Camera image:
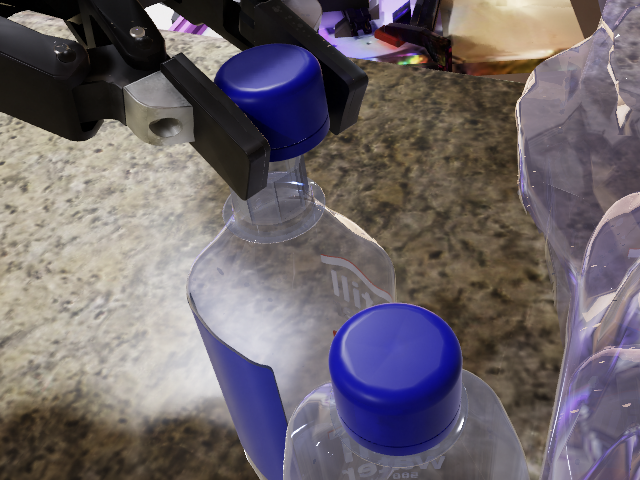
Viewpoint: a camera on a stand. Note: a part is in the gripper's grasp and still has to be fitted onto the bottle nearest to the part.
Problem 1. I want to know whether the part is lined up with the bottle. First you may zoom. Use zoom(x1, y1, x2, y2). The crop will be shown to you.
zoom(190, 50, 380, 240)
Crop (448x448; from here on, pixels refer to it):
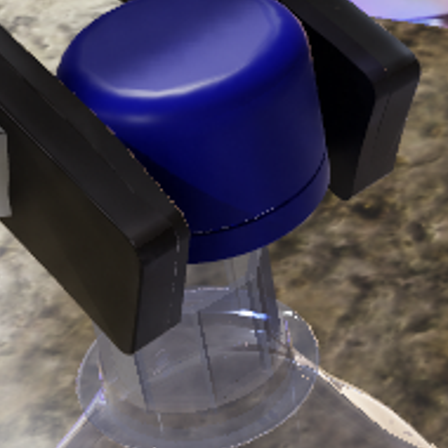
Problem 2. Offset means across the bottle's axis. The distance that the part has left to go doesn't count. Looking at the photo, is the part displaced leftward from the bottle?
No
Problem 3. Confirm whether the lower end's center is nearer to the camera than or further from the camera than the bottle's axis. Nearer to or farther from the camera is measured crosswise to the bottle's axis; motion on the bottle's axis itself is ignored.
nearer
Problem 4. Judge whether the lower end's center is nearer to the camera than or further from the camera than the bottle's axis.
nearer
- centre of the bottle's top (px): (173, 256)
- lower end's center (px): (209, 189)
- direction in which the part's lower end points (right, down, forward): [0.15, 0.71, 0.68]
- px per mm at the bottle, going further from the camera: 4.8
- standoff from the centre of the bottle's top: 11.4 mm
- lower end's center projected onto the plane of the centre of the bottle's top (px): (224, 264)
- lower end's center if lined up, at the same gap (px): (157, 182)
